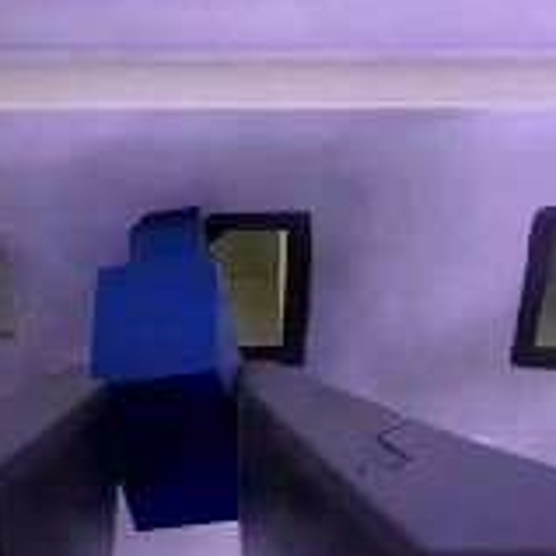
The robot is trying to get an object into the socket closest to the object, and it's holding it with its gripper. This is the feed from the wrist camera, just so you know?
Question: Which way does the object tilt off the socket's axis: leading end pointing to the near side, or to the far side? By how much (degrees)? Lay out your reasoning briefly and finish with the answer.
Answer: If it were straight, the object would be seen about 43° from end-on
It's seen about 41° from end-on
Its rear end leans 43 - 41 = 2° to the near side, so its leading end points to the far side
=> far side, 2°
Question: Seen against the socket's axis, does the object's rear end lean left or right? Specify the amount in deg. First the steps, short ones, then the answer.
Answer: Leading end at (176, 268)
20 mm back along its center line: (175, 403)
If it were straight, that would be at (173, 407)
The difference has a component of 2.8 px right
At about 10.2 px/mm, that's 2.8 / 10.2 = 0.3 mm
Its rear end leans asin(0.3 / 20) = 1° that way, so its leading end points left
=> right, 1°
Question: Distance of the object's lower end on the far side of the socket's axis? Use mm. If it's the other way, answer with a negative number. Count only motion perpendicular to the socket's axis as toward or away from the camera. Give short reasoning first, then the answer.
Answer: Leading end at (176, 268), socket at (239, 293)
Gap along the axis ≈ 1.0 mm
Pushed straight in, it lands at (177, 262)
Its miss has a component of 30.2 px to the near side
Scale that way ≈ 6.64 px/mm
Offset = 30.2 / 6.64 = 4.5 mm
=> -4.5
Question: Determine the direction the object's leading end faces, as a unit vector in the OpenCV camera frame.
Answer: [0.03, -0.59, 0.80]
